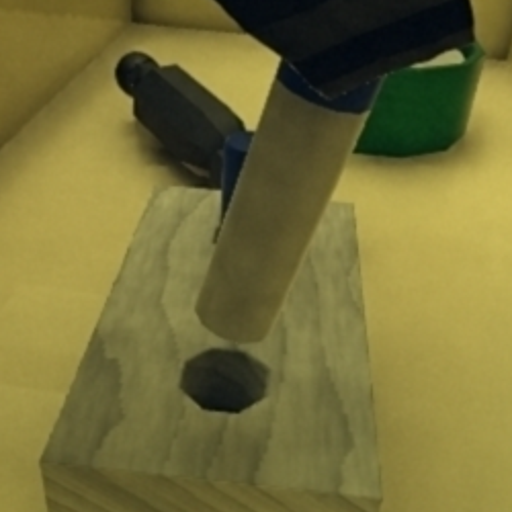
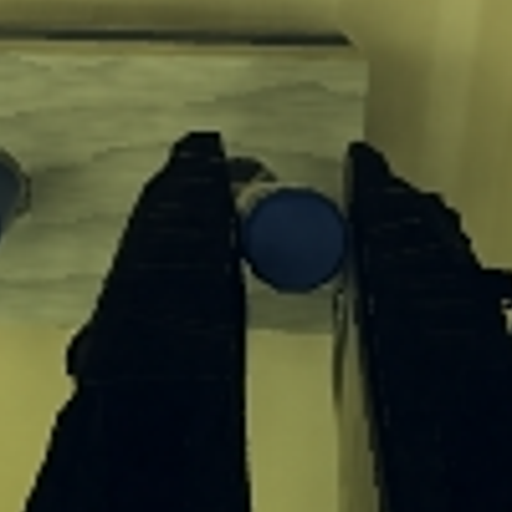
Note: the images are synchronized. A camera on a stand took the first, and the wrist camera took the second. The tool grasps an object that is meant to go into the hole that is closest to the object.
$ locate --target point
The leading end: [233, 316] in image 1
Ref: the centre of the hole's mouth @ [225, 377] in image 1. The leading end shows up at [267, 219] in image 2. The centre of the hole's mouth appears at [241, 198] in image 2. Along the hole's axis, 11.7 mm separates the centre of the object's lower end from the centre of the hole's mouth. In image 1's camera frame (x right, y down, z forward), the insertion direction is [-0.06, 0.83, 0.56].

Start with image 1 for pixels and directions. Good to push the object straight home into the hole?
No. Swing the object's back end 14 degrees left, pivoting on its leading end. Shift the object 0.5 mm left and 2.6 mm farther from the camera. Then slide it straight in.
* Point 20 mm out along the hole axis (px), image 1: [233, 240]
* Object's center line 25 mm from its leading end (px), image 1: [315, 110]
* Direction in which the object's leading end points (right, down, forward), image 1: [-0.30, 0.79, 0.54]
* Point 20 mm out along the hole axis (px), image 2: [248, 246]
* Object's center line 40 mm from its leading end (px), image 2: [292, 237]
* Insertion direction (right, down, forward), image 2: [0.01, -0.22, 0.97]
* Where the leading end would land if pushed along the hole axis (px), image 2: [261, 193]
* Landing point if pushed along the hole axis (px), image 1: [228, 393]
